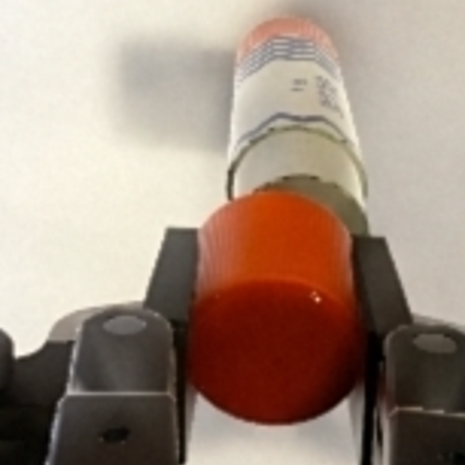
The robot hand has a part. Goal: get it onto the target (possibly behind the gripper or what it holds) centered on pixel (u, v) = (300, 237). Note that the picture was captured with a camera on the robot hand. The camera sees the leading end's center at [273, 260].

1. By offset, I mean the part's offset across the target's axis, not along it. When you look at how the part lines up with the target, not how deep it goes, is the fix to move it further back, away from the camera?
No

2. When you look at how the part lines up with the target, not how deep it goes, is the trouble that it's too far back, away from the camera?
Yes

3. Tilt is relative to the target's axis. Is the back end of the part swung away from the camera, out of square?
Yes

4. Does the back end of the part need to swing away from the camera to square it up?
No

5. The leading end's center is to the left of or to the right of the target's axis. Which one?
left

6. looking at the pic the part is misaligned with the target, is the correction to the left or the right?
to the right

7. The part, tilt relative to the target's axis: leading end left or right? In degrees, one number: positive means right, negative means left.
1
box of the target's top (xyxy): [230, 174, 370, 298]
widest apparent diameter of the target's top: 139 px
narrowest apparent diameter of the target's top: 123 px
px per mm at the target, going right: 5.9
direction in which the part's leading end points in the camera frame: [0.10, -0.39, 0.92]
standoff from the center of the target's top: 4.7 mm
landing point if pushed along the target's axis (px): [272, 247]
